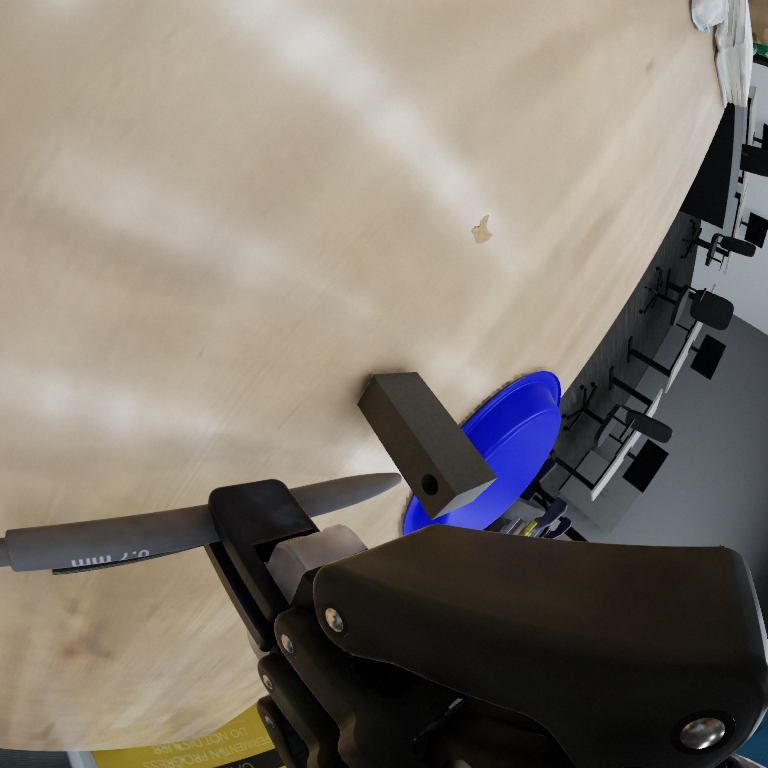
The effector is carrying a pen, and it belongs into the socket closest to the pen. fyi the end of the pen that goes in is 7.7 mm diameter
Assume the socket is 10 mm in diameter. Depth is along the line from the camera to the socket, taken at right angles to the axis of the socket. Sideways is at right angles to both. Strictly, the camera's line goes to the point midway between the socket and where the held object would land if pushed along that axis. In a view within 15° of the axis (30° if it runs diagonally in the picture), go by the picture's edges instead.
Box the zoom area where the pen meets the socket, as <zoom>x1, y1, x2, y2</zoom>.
<zoom>330, 400, 480, 550</zoom>
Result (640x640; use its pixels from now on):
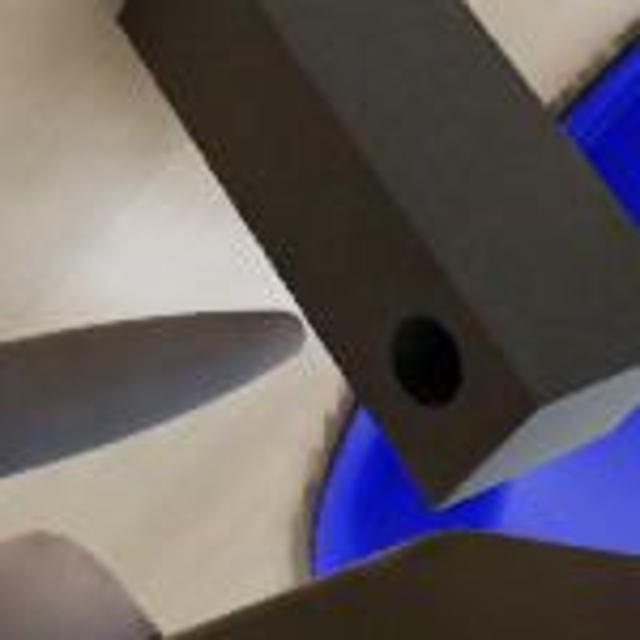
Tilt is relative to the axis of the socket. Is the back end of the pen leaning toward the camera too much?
Yes
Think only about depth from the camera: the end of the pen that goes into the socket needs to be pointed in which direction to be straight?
Toward the camera
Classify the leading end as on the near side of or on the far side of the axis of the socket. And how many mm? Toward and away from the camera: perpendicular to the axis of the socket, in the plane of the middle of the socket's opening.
7.9 mm to the near side
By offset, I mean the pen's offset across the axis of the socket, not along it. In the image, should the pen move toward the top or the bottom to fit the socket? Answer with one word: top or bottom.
bottom
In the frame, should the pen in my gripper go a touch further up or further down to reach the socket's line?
down
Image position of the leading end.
(292, 332)
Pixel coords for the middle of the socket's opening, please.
(425, 361)
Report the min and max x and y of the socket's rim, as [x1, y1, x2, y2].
[391, 314, 461, 407]
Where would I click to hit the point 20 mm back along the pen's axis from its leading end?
(137, 375)
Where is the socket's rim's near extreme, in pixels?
(458, 351)
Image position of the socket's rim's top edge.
(411, 315)
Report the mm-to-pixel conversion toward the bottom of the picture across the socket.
9.6
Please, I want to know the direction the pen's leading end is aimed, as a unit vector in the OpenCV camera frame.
[0.66, 0.00, 0.76]
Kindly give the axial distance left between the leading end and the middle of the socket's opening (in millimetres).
22.3
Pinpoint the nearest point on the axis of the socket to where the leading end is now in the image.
(262, 416)
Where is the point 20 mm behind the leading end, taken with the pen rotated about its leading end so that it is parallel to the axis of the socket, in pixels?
(113, 382)
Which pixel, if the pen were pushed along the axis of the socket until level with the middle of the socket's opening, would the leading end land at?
(457, 281)
